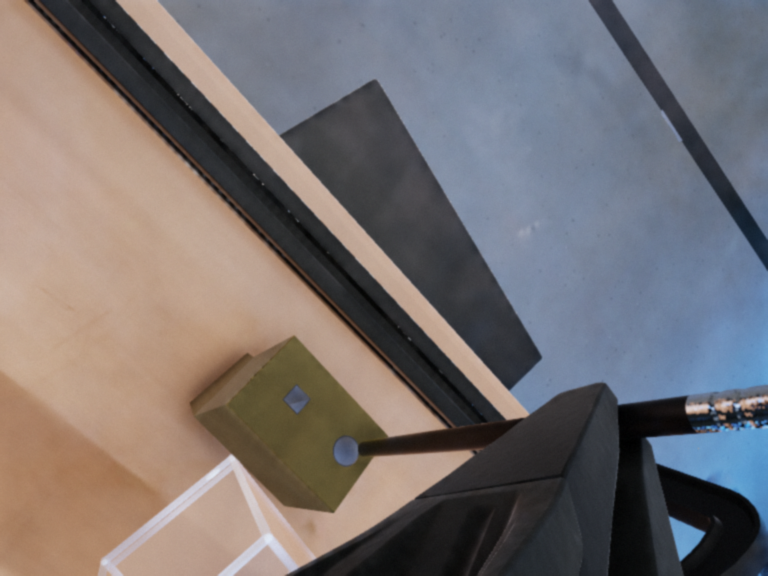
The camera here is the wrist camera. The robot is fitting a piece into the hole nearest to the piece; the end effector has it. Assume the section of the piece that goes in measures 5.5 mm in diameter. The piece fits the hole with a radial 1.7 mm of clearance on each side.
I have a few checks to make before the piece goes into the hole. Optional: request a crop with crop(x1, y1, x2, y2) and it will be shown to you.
crop(330, 420, 430, 520)
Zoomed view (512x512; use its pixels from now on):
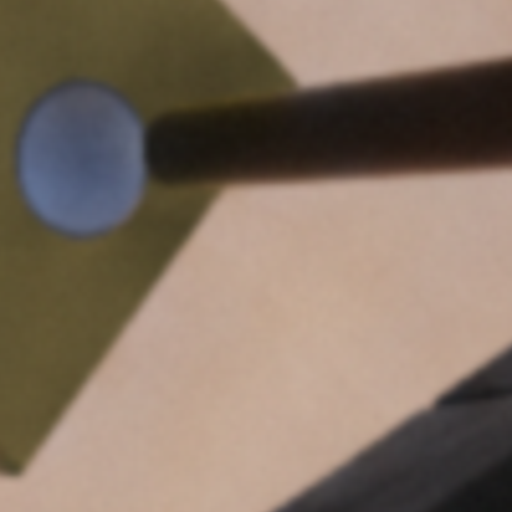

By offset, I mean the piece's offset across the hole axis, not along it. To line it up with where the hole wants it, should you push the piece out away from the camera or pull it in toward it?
Pull in

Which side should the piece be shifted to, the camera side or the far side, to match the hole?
The camera side, 1.7 mm.

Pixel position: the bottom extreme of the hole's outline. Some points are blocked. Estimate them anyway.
(86, 232)

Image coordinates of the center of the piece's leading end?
(166, 149)

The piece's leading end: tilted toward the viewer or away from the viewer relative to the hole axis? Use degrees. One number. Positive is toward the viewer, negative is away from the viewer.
1

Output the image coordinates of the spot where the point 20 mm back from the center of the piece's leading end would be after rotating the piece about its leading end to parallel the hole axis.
(345, 137)

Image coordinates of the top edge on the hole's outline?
(79, 85)

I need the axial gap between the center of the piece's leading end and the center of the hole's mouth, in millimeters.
7.8

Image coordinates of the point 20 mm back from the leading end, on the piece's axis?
(348, 130)

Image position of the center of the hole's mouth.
(83, 158)

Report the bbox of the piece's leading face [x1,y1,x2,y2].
[131, 108, 201, 191]

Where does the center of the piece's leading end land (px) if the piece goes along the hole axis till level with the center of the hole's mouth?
(106, 154)
